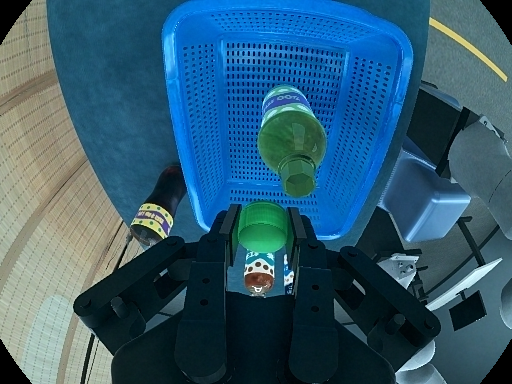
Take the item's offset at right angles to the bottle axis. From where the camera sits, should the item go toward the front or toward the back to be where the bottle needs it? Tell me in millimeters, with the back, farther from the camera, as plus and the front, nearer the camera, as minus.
-5.4 mm
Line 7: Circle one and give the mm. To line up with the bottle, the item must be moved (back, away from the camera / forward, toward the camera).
Forward, toward the camera, 5.4 mm
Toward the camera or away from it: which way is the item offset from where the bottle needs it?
Away
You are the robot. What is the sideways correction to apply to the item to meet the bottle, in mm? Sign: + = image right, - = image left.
+25.0 mm
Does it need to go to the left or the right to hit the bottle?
right
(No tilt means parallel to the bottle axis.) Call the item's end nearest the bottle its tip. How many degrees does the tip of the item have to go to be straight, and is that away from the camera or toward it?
4°, toward the camera
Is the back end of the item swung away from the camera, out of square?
No
